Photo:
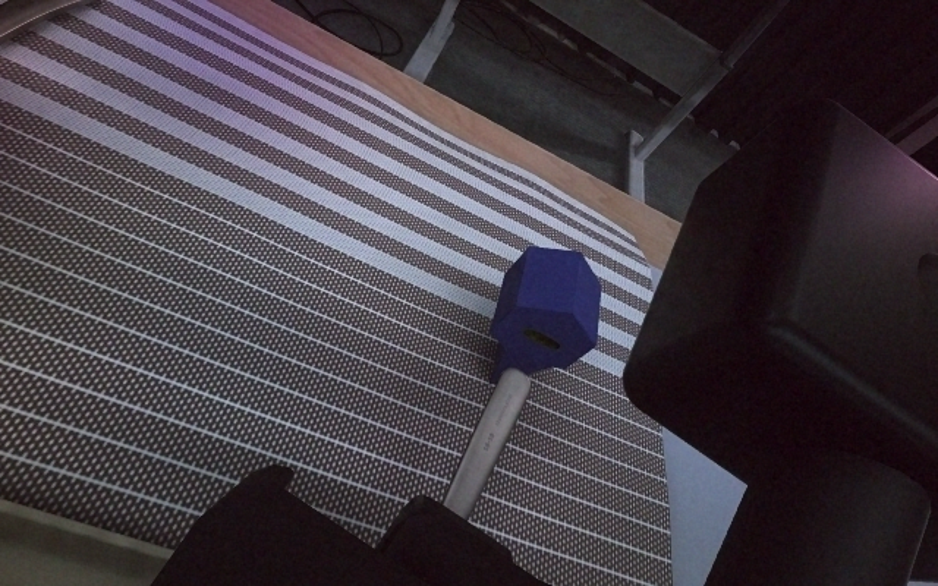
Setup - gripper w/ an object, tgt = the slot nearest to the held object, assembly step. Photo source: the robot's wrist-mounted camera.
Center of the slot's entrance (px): (542, 339)
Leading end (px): (521, 371)
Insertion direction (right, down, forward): [0.22, -0.72, 0.65]
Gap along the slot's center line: 0.0178 m
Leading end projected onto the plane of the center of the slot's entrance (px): (528, 335)

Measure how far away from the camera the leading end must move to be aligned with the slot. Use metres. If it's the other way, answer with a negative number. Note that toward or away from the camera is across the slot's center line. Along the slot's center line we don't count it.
0.0005

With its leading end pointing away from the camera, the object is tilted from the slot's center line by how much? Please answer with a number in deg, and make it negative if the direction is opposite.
1

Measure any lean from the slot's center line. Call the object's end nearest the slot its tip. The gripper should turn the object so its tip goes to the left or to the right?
So the tip goes to the left.
